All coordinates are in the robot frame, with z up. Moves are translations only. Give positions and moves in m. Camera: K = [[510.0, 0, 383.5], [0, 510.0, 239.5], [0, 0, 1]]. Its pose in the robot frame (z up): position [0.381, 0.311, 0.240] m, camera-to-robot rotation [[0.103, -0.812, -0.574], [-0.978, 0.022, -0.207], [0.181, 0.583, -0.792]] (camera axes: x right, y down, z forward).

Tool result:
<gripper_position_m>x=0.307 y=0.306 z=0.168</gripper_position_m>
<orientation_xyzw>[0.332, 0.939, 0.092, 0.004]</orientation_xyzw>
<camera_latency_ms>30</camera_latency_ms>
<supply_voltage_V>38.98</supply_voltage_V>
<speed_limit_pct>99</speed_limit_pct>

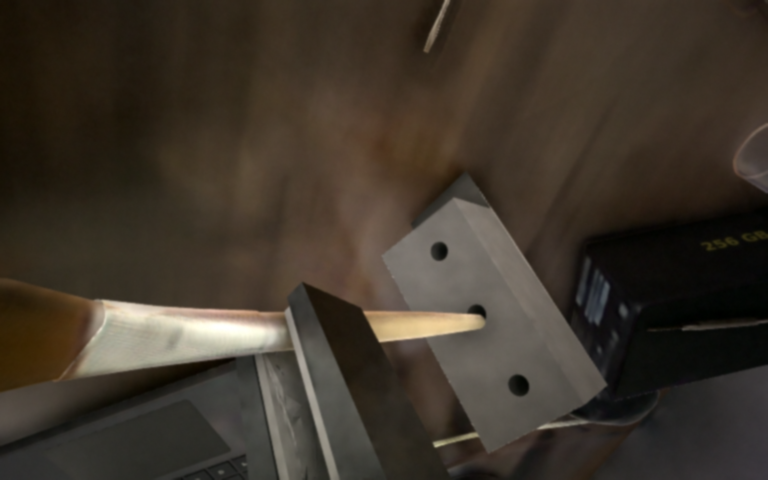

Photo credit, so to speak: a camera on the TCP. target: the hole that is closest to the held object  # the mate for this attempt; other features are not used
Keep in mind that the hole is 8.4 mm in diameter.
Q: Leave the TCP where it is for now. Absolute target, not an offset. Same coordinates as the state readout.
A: x=0.307 y=0.306 z=0.168
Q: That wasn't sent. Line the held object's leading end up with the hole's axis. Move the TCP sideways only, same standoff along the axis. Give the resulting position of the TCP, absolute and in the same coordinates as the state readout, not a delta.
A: x=0.307 y=0.309 z=0.164
